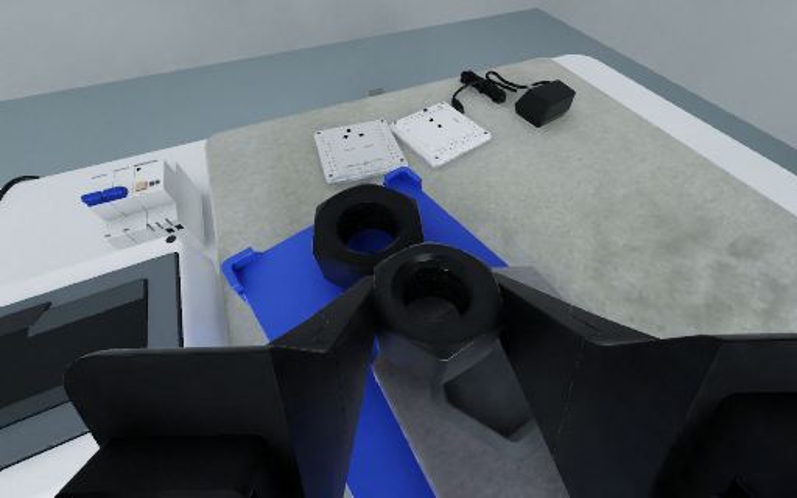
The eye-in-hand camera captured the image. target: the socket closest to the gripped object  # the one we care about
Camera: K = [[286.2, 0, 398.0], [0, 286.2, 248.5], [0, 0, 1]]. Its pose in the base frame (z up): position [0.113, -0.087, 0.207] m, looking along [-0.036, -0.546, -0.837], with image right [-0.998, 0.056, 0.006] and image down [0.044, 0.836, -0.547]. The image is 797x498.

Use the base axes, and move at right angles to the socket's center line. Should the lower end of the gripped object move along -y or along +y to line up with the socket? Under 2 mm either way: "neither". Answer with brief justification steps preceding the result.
Move right ≈ 26.1 mm, along [-1.00, 0.06, 0.00]
Move toward the bottom of the picture ≈ 13.7 mm, along [0.06, 1.00, 0.00]
y: 26.1 × 0.06 + 13.7 × 1.0 = 15.3 mm
So: +y
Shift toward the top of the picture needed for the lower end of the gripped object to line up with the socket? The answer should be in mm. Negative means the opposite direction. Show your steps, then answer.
Leading end at (430, 325), socket at (499, 363)
Gap along the axis ≈ 3.6 mm
Pushed straight in, it lands at (429, 328)
Its miss has a component of 35.3 px toward the top of the picture
Scale that way ≈ 2.58 px/mm
Offset = 35.3 / 2.58 = 13.7 mm
So: -13.7
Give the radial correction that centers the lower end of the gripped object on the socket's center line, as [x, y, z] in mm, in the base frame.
[-25.3, 15.1, 0.0]
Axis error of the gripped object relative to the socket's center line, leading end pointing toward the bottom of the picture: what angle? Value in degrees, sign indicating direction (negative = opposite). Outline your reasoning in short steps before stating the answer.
Leading end at (430, 325)
20 mm back along its center line: (434, 298)
If it were straight, that would be at (436, 306)
The difference has a component of 8.5 px toward the top of the picture
At about 2.72 px/mm, that's 8.5 / 2.72 = 3.1 mm
Its tail end leans asin(3.1 / 20) = 9° that way, so its leading end points toward the bottom of the picture
So: 9
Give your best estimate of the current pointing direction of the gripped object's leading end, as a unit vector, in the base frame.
[-0.01, 0.16, -0.99]
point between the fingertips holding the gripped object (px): (425, 287)
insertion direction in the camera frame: [-0.01, 0.55, 0.84]
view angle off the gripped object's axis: 28 deg
